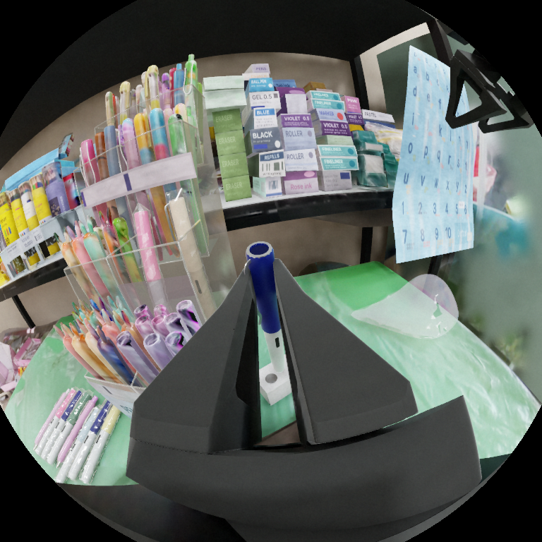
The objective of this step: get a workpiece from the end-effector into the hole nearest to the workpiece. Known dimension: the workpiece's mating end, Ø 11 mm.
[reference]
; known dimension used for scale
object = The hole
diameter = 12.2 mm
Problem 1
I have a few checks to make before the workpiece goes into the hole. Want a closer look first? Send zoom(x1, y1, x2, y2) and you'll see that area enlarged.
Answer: zoom(220, 320, 320, 420)
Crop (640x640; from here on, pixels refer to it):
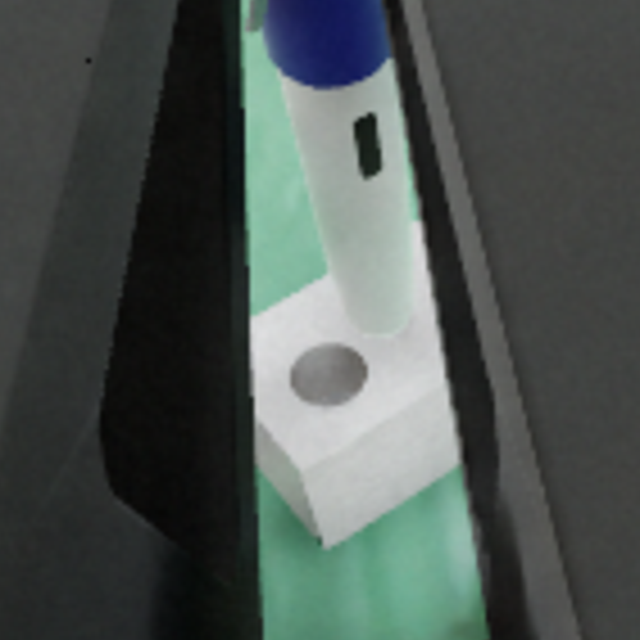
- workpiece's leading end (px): (380, 313)
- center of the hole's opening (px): (328, 374)
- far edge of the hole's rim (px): (322, 343)
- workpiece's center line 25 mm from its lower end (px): (368, 249)
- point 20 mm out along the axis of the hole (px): (311, 306)
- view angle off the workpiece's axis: 20 deg
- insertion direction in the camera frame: [0.12, 0.87, 0.49]
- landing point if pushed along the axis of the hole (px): (390, 370)
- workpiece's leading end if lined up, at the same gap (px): (314, 317)

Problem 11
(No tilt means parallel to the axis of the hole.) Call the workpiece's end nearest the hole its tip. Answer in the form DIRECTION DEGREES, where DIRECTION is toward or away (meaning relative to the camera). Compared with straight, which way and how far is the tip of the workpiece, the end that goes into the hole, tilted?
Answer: away 14

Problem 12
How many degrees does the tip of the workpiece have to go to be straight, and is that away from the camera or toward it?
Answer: 14°, toward the camera
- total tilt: 14 deg
